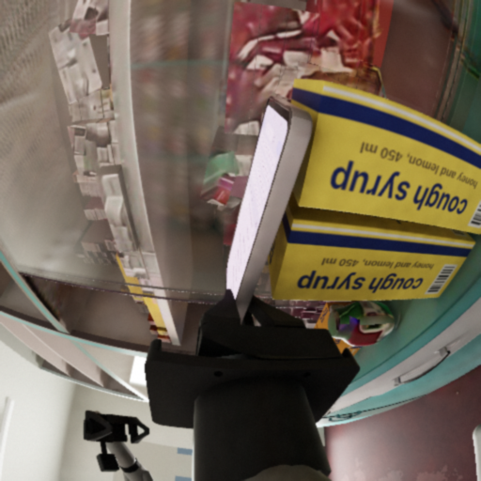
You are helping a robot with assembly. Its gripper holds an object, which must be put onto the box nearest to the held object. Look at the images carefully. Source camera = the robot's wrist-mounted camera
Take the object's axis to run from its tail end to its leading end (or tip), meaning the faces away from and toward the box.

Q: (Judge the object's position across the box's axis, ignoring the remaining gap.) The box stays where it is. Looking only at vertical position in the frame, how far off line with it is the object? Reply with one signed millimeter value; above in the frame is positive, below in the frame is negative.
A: +5 mm
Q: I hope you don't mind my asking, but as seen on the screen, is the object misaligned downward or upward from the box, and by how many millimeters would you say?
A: Upward, 5 mm
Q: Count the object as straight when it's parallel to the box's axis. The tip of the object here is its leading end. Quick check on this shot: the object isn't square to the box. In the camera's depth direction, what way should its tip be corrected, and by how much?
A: Toward the camera, 6°
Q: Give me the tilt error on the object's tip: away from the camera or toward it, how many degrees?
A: Away from the camera, 6°
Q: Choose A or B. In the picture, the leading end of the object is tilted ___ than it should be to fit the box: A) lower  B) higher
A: A
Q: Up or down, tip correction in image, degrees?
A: Up 4°
